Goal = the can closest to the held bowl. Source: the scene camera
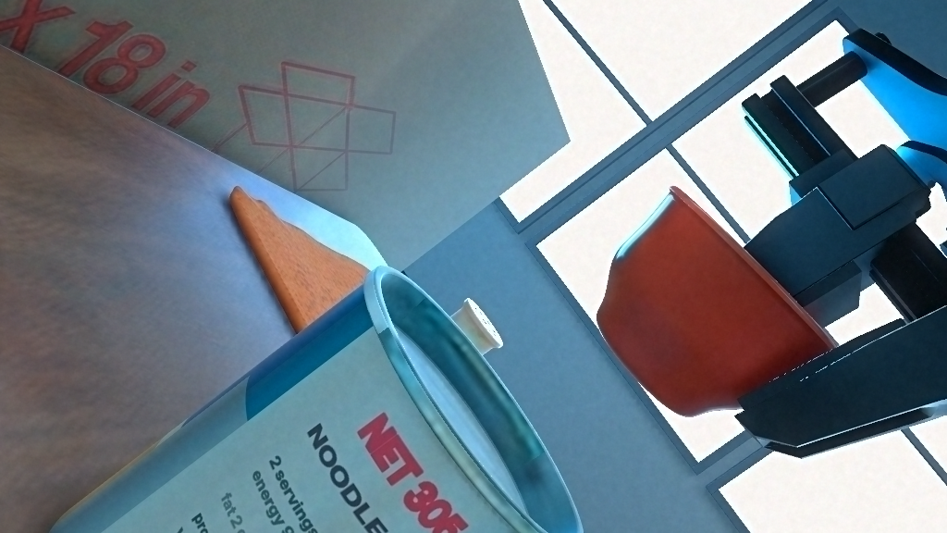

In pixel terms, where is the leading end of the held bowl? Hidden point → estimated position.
(638, 368)
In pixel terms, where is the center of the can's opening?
(482, 400)
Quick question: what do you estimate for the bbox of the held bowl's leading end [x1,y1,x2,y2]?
[591, 318, 686, 422]
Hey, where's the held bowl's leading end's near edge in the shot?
(631, 378)
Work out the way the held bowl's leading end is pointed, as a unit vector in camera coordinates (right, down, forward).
[-0.70, 0.69, 0.21]
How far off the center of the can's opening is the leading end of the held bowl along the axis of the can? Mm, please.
26.5 mm
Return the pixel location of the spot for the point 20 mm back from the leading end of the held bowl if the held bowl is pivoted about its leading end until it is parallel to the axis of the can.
(716, 312)
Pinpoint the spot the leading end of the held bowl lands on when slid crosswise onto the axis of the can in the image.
(596, 316)
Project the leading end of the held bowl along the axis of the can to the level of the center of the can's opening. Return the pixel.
(537, 441)
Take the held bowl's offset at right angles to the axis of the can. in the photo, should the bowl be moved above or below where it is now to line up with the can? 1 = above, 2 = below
1
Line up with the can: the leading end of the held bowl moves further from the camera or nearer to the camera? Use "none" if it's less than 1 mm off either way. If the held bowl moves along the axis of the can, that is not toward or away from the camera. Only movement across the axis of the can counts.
Nearer
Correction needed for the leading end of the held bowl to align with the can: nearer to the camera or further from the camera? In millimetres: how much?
24.1 mm nearer
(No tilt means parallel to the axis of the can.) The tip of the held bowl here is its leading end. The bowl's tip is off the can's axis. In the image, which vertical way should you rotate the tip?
Up
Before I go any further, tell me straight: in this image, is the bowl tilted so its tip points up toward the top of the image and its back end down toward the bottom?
No
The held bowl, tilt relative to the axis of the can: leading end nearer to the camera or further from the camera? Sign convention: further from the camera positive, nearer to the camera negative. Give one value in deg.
8
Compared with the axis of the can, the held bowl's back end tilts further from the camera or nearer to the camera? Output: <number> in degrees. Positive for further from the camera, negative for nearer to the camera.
-8
